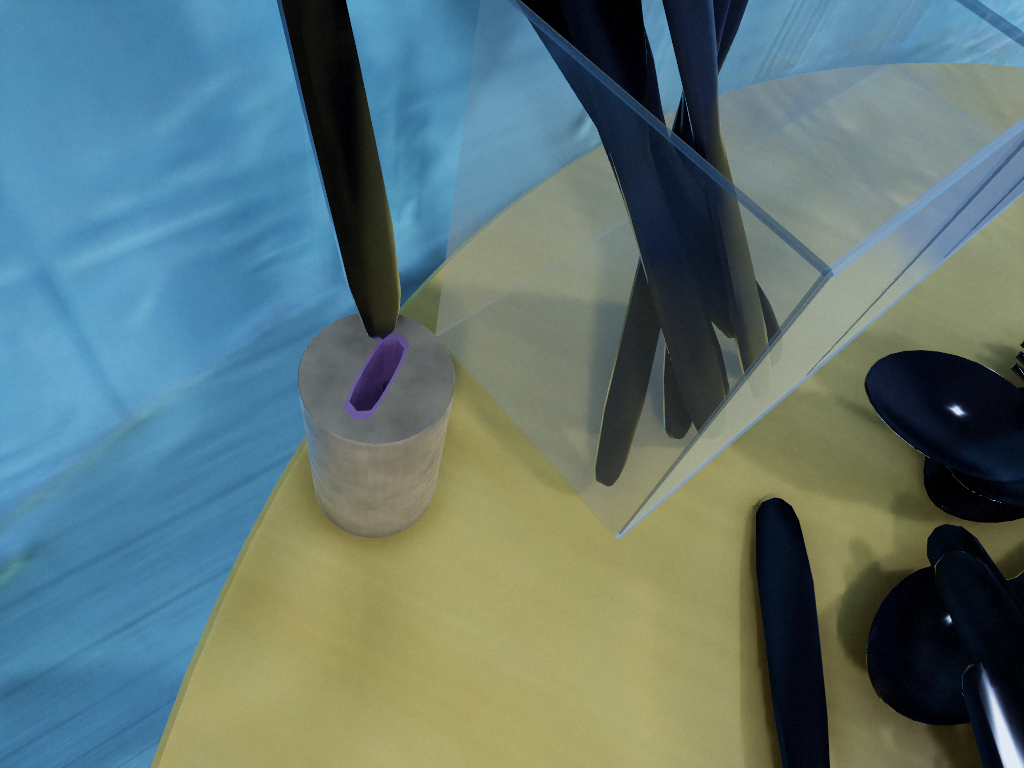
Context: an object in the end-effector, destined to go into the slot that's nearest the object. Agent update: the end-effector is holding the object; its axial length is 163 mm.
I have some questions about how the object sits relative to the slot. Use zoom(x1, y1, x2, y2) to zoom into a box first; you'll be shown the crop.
zoom(160, 30, 620, 490)
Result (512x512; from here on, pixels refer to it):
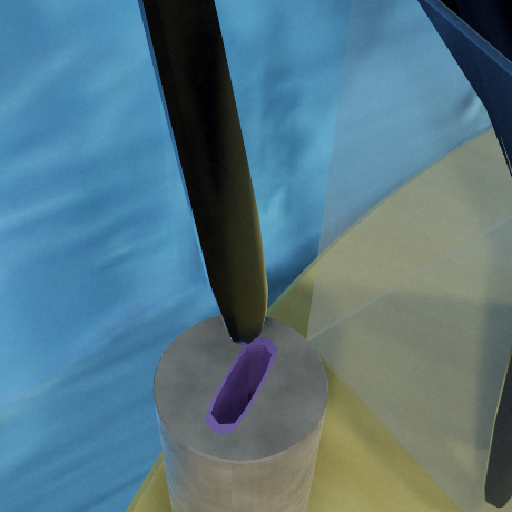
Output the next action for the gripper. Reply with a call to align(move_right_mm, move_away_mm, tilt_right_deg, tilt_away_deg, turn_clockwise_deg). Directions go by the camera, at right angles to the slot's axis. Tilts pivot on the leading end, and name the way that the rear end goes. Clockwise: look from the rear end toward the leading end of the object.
align(-1.3, -4.9, 8, -3, 0)
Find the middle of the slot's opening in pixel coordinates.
[242, 383]
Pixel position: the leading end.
[251, 331]
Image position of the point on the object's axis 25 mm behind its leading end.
[229, 218]
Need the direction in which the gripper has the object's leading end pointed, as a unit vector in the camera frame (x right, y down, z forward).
[-0.01, 0.54, 0.84]
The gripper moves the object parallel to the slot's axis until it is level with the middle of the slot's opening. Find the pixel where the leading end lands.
[251, 357]
